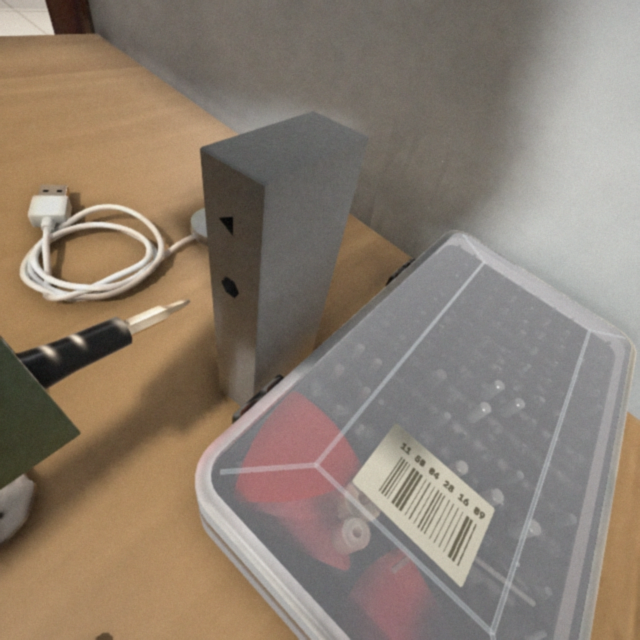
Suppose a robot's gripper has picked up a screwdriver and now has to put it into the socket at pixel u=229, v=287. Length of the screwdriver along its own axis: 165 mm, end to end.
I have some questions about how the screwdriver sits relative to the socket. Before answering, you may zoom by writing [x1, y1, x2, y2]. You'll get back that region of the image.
[50, 180, 280, 410]
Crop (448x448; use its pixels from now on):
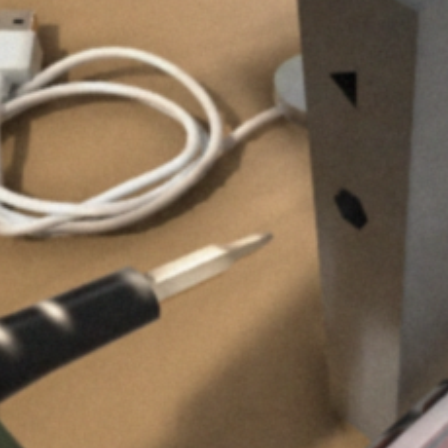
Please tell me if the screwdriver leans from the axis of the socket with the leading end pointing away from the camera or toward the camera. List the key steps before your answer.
If it were straight, the screwdriver would be seen about 67° from end-on
It's seen about 59° from end-on
Its back end leans 67 - 59 = 8° toward the camera, so its leading end points away from the camera
=> Away
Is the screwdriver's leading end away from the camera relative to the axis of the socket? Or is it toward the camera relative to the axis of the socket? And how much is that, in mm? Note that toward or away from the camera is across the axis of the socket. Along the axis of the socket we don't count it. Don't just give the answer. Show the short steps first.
Leading end at (271, 235), socket at (350, 208)
Gap along the axis ≈ 8.6 mm
Pushed straight in, it lands at (319, 204)
Its miss has a component of 23.3 px away from the camera
Scale that way ≈ 3.44 px/mm
Offset = 23.3 / 3.44 = 6.8 mm
=> Away, 6.8 mm
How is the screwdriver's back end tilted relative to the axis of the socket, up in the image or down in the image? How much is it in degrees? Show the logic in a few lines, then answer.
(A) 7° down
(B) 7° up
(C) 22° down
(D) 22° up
Leading end at (271, 235)
20 mm back along its center line: (128, 299)
If it were straight, that would be at (134, 322)
The difference has a component of 21.8 px up in the image
At about 8.95 px/mm, that's 21.8 / 8.95 = 2.4 mm
Its back end leans asin(2.4 / 20) = 7° that way, so its leading end points down in the image
=> B
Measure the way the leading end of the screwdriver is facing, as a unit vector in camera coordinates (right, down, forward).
[0.54, -0.41, 0.73]
